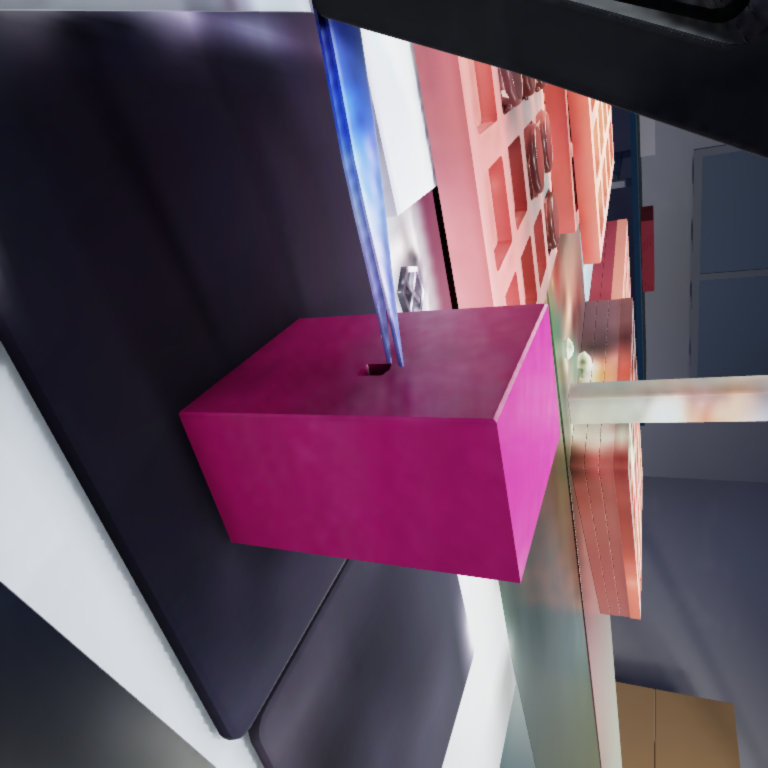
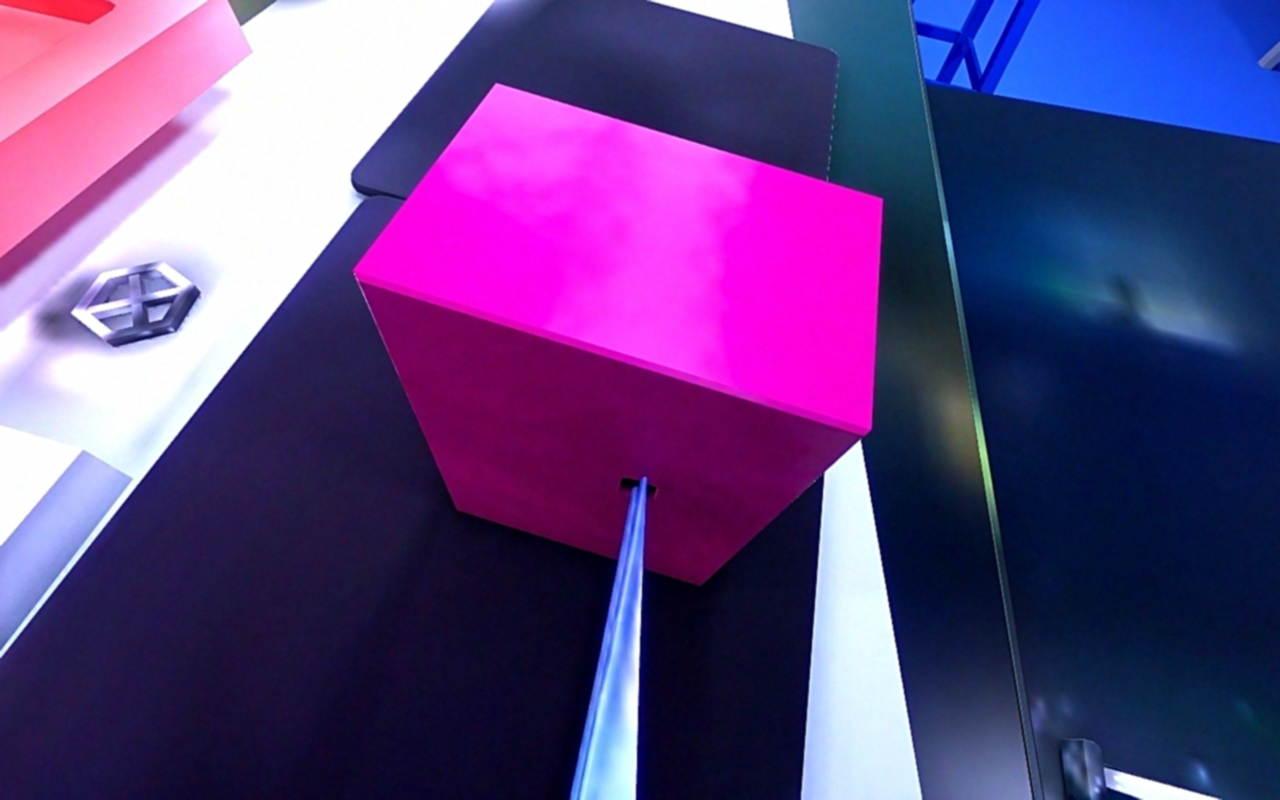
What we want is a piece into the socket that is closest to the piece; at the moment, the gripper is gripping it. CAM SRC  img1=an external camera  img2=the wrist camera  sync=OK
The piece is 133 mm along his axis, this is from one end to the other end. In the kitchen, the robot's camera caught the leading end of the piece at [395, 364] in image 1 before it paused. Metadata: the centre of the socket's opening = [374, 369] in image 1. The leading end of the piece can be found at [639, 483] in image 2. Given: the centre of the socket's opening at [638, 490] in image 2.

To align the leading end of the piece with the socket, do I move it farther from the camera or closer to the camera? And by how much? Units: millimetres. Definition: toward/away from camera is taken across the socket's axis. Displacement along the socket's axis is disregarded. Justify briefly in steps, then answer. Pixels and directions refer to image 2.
Image 2: leading end at [639, 483], socket at [638, 490]
Image 1: leading end at [395, 364], socket at [374, 369]
Let g be the gap along the axis, d the offset away from image 2's camera, and s the offset to the right in image 2
s ≈ 0.0 mm
In image 2 it looks -1.0 mm out along the axis: 0.92 g + 0.38 d = -1.0
In image 1 it looks 4.9 mm across the axis (right is positive): -0.89 d - 0.46 s = 4.9
Solving: g = 1.2 mm, d = -5.5 mm
Answer: Farther, 5.5 mm
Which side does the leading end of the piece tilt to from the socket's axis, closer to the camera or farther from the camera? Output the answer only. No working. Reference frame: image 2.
Farther
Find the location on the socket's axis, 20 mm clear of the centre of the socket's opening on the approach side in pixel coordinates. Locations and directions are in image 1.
[355, 289]
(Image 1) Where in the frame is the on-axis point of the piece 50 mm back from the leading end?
[359, 140]
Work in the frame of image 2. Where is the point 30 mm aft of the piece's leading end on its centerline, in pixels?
[613, 706]
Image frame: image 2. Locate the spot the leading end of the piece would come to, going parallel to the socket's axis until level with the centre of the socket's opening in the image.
[641, 476]
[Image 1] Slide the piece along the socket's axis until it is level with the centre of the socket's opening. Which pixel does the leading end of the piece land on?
[396, 368]
